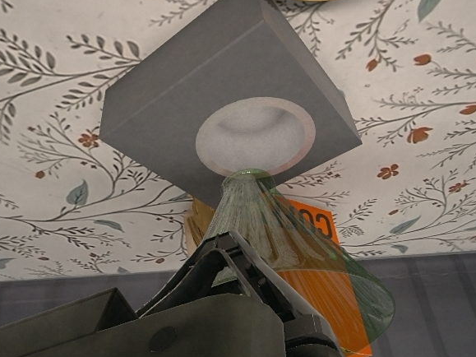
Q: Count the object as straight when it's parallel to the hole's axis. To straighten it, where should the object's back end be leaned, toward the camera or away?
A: It should be leaned away from the camera.
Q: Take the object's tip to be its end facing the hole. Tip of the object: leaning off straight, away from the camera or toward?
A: Away
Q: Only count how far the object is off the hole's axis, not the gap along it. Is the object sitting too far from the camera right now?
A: Yes
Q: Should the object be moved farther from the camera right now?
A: No
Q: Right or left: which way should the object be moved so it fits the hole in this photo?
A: right
